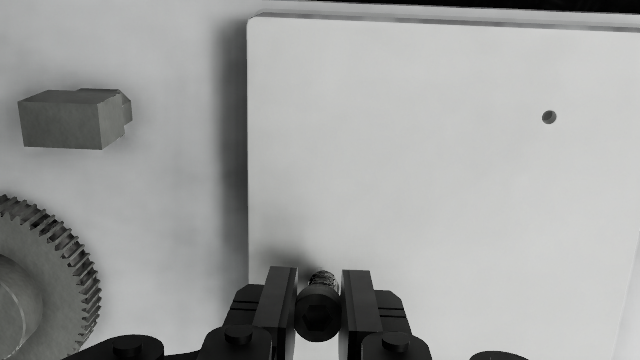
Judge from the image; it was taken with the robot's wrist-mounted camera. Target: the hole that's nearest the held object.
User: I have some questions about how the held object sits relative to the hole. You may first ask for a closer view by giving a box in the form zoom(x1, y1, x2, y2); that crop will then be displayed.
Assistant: zoom(270, 230, 400, 360)
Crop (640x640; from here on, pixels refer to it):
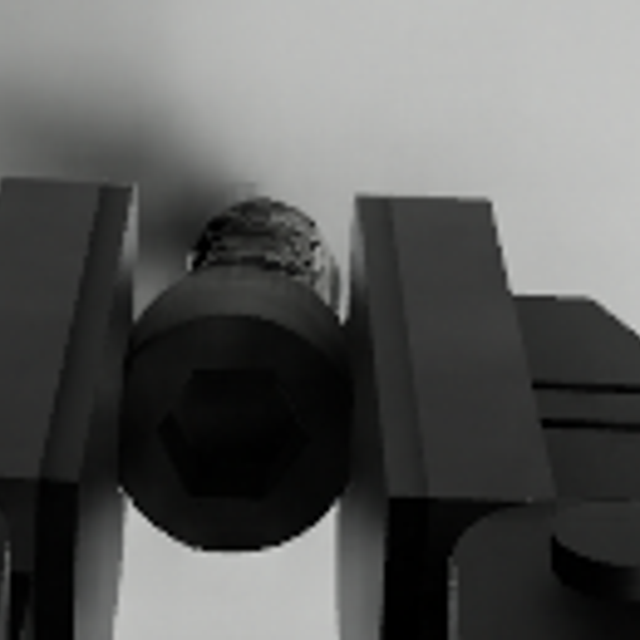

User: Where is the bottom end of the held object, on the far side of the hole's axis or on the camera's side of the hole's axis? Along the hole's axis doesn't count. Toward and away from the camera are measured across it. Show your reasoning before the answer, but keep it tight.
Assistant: Leading end at [262, 264], hole at [261, 286]
Gap along the axis ≈ 1.1 mm
Pushed straight in, it lands at [263, 255]
Its miss has a component of 30.9 px towards the camera
Scale that way ≈ 15.26 px/mm
Offset = 30.9 / 15.26 = 2.0 mm
So: camera's side

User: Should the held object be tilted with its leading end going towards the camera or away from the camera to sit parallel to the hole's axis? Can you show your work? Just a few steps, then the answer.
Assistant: Leading end at [262, 264]
20 mm back along its center line: [240, 381]
If it were straight, that would be at [229, 455]
The difference has a component of 70.7 px towards the camera
At about 16.96 px/mm, that's 70.7 / 16.96 = 4.2 mm
Its back end leans asin(4.2 / 20) = 12° that way, so its leading end points away from the camera
So: towards

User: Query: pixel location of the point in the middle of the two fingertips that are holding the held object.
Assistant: [233, 427]

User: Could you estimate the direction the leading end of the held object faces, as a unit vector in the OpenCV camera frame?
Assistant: [0.06, -0.13, 0.99]

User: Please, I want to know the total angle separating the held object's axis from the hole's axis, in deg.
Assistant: 12
